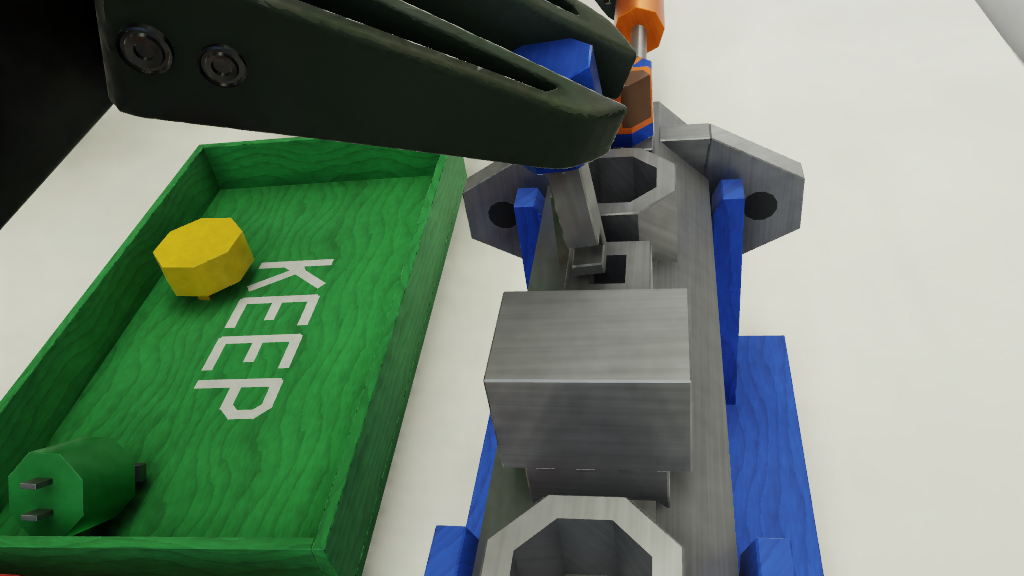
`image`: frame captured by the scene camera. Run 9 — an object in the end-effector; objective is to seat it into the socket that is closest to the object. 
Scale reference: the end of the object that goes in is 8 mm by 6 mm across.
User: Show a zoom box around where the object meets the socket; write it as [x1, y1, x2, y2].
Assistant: [510, 130, 690, 310]
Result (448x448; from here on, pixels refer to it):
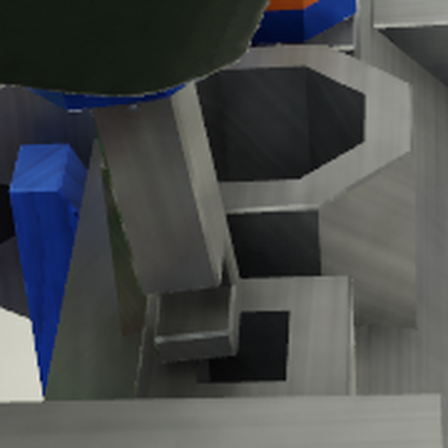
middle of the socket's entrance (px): (243,346)
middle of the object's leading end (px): (201,326)
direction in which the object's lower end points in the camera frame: [0.25, 0.72, 0.65]
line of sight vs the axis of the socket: 52°
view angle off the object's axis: 50°
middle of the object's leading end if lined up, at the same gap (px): (242,332)
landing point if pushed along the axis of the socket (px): (202,339)
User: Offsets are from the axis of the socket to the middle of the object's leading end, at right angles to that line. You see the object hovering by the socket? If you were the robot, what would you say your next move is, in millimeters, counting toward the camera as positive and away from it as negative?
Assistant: +1.3 mm
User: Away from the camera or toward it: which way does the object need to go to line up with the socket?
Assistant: toward
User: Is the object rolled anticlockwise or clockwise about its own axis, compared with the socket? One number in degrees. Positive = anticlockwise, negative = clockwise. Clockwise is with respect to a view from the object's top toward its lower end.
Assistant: 0
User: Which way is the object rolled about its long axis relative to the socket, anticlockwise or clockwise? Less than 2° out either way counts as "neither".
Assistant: neither
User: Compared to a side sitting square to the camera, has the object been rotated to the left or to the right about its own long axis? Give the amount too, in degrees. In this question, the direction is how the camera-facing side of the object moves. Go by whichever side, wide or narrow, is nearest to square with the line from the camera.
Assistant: left, 13°
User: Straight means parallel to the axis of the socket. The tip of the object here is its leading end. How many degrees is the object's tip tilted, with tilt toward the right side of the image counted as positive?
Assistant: 6°
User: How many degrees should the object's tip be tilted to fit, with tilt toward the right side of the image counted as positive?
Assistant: -6°
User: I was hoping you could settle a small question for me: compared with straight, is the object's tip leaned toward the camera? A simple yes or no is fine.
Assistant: No
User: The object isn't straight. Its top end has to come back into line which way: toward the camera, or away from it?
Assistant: away
